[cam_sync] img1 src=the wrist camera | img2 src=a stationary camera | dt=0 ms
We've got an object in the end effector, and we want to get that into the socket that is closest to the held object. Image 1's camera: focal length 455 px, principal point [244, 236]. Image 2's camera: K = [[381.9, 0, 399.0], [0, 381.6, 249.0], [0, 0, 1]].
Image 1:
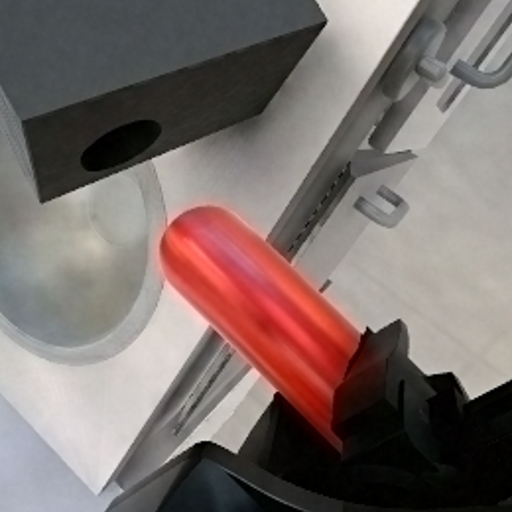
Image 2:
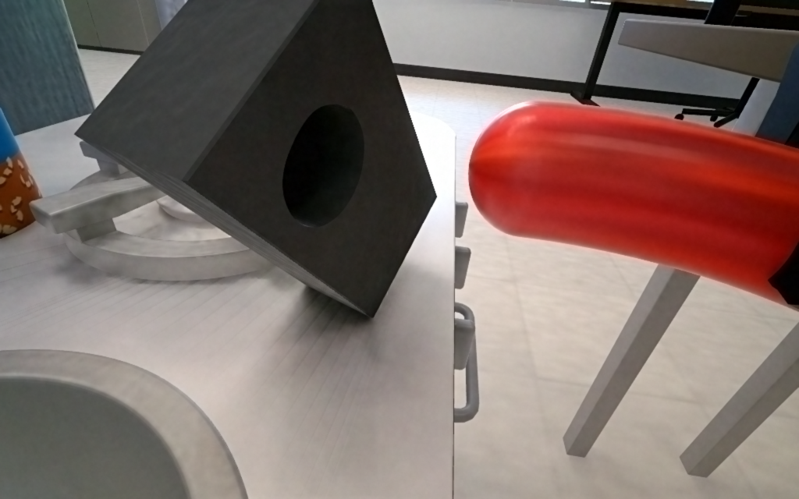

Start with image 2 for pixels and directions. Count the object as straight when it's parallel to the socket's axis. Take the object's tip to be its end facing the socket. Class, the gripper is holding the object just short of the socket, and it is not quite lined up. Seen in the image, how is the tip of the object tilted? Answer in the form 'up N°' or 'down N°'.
up 2.9°
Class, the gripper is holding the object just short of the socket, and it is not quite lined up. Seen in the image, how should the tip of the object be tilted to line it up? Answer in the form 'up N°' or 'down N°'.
down 2.9°
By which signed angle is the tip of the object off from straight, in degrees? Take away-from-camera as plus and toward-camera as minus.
-15.2°
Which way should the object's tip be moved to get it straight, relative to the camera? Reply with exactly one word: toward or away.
away
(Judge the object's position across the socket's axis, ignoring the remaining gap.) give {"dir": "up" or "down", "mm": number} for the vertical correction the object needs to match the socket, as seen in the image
{"dir": "down", "mm": 11.9}
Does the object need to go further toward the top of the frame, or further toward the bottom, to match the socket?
Further toward the bottom
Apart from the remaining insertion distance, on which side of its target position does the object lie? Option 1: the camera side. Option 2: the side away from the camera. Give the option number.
2
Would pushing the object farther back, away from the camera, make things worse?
Yes
